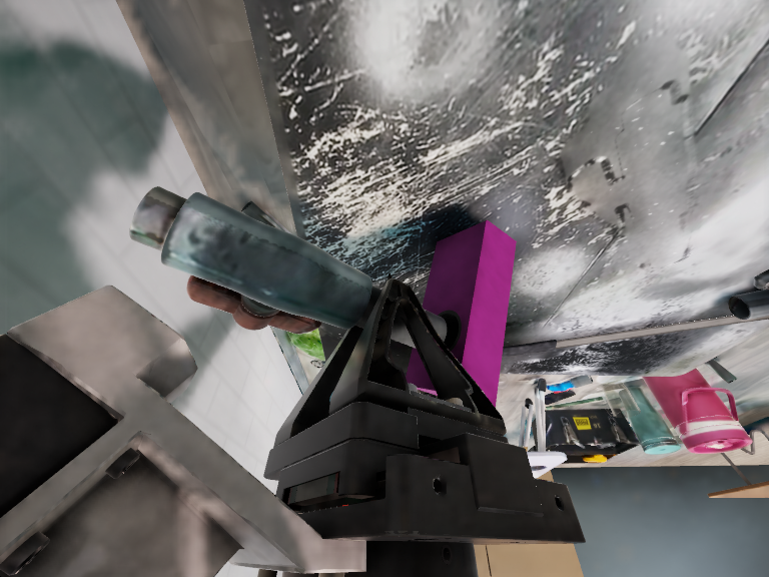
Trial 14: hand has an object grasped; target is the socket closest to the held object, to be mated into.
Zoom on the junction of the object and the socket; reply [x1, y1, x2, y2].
[310, 230, 500, 420]
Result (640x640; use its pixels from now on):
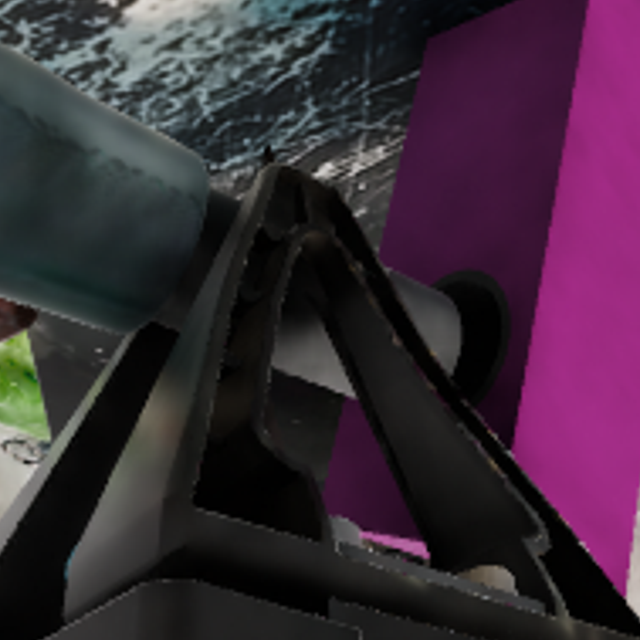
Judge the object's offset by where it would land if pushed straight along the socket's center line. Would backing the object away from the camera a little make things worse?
No
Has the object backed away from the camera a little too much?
No
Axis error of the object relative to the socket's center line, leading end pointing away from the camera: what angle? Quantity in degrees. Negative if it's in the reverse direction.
0
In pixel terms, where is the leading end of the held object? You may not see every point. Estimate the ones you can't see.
(417, 352)
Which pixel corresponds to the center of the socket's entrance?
(447, 346)
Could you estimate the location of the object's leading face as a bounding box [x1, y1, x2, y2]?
[375, 291, 463, 415]
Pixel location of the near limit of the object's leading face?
(455, 370)
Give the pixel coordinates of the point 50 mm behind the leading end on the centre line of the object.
(165, 246)
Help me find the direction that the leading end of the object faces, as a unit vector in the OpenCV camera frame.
[0.82, 0.38, 0.43]
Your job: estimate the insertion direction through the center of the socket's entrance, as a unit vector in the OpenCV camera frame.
[0.81, 0.39, 0.43]
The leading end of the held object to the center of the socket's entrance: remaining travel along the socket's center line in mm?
7.8 mm
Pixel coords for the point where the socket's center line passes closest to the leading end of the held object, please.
(415, 331)
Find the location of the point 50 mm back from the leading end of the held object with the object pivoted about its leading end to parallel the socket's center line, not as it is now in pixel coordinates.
(167, 243)
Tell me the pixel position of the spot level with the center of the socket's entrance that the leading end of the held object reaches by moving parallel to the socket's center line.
(450, 366)
